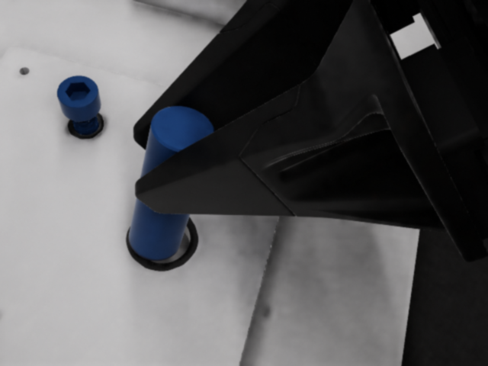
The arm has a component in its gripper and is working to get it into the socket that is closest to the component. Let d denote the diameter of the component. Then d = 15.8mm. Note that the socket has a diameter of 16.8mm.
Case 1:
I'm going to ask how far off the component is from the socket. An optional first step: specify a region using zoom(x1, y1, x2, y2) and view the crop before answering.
zoom(40, 110, 290, 360)
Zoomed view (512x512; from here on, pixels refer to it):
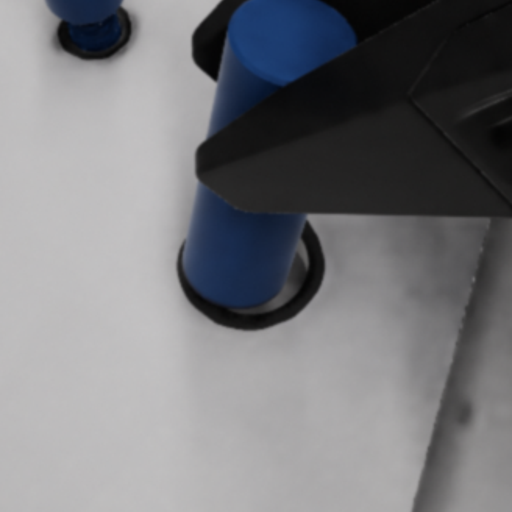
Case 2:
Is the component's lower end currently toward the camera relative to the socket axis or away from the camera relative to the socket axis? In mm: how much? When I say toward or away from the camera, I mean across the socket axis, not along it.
toward, 1.5 mm
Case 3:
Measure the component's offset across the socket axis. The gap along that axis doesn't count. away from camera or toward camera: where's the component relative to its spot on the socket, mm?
toward camera, 1.5 mm
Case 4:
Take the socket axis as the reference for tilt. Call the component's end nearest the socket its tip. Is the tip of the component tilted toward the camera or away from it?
toward
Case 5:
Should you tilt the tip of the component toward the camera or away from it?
away
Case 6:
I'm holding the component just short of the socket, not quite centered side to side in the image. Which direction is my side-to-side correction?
Rightward.
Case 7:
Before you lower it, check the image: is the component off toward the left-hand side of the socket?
Yes
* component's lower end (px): [235, 265]
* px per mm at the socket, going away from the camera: 6.1
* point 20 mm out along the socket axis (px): [248, 204]
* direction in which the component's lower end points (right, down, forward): [-0.25, 0.62, 0.74]
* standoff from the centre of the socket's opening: 2.7 mm
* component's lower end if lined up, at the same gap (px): [252, 254]
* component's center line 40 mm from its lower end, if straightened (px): [221, 134]
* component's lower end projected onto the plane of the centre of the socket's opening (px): [236, 272]
